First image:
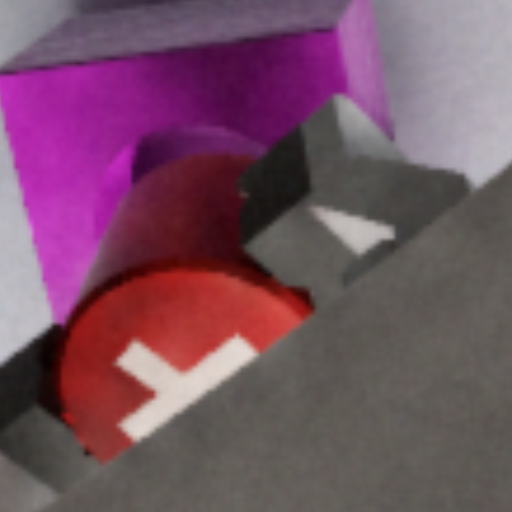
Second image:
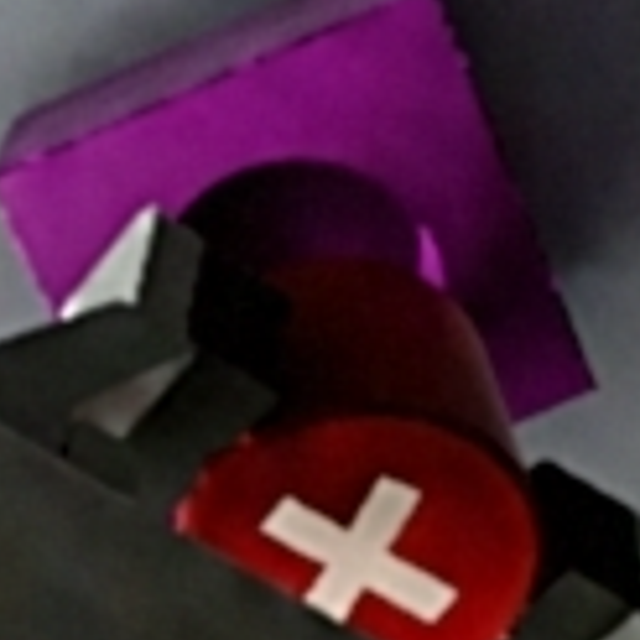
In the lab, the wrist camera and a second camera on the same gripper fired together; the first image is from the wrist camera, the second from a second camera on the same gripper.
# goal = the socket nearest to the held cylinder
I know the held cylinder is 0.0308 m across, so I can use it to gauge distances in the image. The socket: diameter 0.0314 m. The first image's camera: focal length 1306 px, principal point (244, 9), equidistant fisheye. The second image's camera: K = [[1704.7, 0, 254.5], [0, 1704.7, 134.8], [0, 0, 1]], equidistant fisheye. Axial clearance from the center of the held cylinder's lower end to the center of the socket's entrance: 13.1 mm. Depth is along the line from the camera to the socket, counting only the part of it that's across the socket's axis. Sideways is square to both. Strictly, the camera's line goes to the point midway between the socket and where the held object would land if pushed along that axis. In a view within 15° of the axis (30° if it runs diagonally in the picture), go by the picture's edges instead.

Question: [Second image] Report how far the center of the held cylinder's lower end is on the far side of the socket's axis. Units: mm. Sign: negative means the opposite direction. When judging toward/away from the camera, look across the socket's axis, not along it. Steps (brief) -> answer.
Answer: The second image: leading end at (336, 394), socket at (296, 303)
The first image: leading end at (224, 263), socket at (203, 233)
Let g be the gap along the axis, d the offset away from the second image's camera, and s the offset to the right in the second image
s ≈ 2.1 mm
In the second image it looks 9.7 mm out along the axis: 0.32 g + 0.95 d - 0.02 s = 9.7
In the first image it looks 1.9 mm out along the axis: 0.45 g - 0.41 d - 0.79 s = 1.9
Solving: g = 13.2 mm, d = 5.8 mm
=> 5.8
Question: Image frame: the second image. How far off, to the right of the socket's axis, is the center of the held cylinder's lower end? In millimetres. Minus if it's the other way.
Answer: 2.1
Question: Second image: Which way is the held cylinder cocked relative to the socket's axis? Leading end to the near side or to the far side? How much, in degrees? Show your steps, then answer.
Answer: If it were straight, the held cylinder would be seen about 22° from end-on
It's seen about 29° from end-on
Its tail end leans 29 - 22 = 7° to the far side, so its leading end points to the near side
=> Near side, 7°
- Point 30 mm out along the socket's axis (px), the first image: (143, 332)
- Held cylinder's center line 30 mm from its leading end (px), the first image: (196, 387)
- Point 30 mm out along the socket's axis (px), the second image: (316, 407)
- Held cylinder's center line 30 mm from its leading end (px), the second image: (363, 562)
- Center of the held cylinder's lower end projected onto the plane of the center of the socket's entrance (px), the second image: (326, 350)
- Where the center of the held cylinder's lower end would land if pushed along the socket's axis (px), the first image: (245, 223)
